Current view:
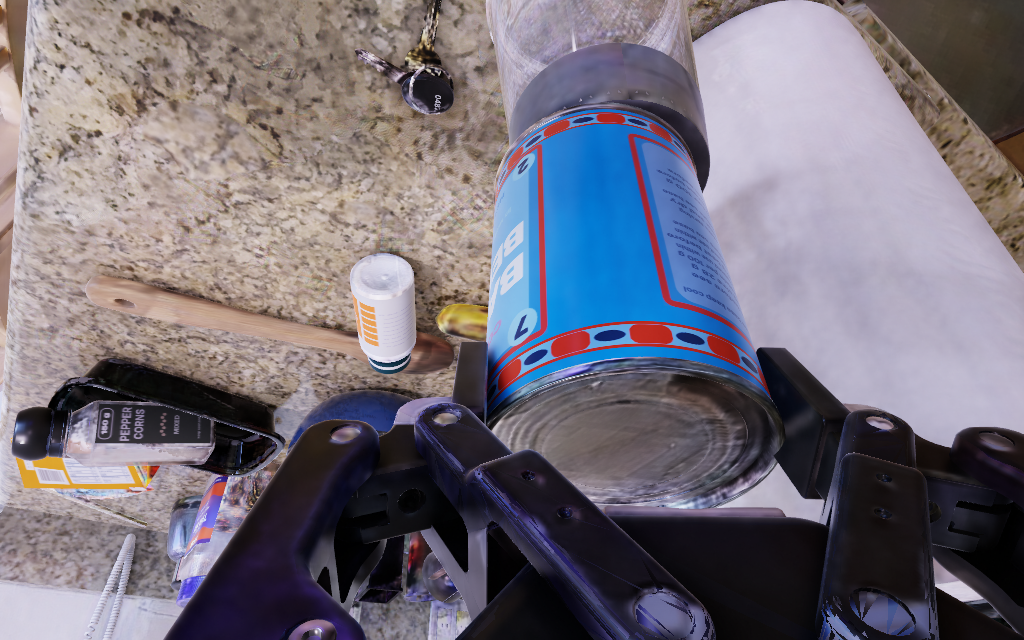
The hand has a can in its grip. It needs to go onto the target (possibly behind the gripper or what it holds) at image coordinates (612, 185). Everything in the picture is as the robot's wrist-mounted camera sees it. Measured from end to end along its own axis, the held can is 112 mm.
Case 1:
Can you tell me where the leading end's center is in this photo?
(593, 196)
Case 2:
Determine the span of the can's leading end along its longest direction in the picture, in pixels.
204 px
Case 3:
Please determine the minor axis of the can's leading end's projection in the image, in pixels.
166 px
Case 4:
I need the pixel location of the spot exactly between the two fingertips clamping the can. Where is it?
(613, 361)
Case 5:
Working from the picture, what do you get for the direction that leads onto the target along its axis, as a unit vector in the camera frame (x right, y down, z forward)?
[-0.01, -0.80, 0.60]
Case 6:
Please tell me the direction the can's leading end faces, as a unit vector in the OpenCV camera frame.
[0.02, -0.73, 0.68]
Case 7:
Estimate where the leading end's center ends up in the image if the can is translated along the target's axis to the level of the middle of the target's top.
(592, 187)
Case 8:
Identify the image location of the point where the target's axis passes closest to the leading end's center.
(614, 194)
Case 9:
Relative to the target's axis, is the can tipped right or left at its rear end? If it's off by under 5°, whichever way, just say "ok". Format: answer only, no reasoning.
ok
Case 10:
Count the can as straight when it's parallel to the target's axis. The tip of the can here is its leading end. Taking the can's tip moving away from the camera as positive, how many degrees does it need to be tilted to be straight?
-6.2°
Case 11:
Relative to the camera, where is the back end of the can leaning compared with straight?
Toward the camera
